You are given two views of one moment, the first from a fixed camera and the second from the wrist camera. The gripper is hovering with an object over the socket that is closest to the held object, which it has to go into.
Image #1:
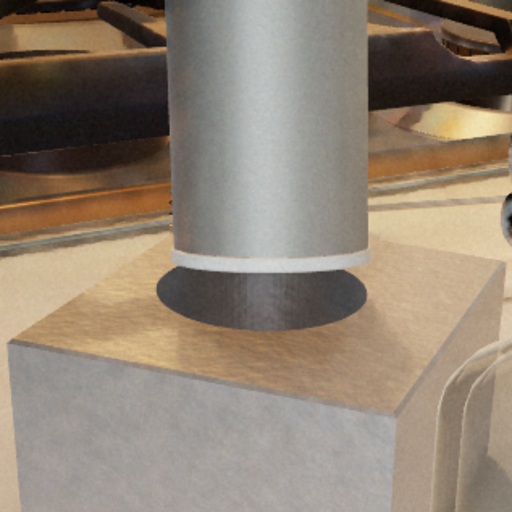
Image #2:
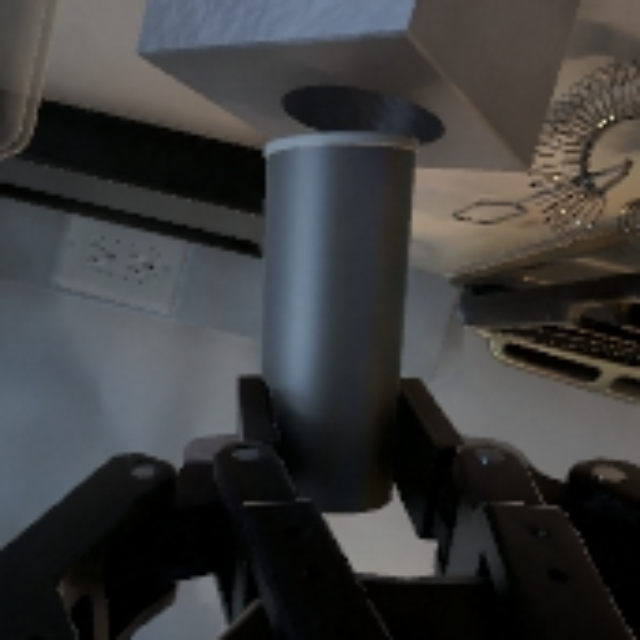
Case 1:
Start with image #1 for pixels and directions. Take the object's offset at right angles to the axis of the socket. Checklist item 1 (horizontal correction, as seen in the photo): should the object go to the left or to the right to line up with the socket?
Left
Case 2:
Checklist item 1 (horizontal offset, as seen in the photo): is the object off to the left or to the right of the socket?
Right
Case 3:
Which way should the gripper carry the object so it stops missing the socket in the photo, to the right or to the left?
It should carry it to the left.
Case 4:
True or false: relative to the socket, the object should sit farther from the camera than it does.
True
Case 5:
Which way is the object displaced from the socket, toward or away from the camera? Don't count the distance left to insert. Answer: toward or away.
toward
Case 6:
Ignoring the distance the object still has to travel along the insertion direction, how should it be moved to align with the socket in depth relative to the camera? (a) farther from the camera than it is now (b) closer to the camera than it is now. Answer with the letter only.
a
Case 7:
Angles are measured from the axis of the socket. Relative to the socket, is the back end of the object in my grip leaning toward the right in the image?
No
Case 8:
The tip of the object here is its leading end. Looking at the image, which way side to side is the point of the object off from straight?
Right
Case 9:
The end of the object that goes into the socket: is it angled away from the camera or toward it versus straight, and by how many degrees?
Toward the camera, 14°
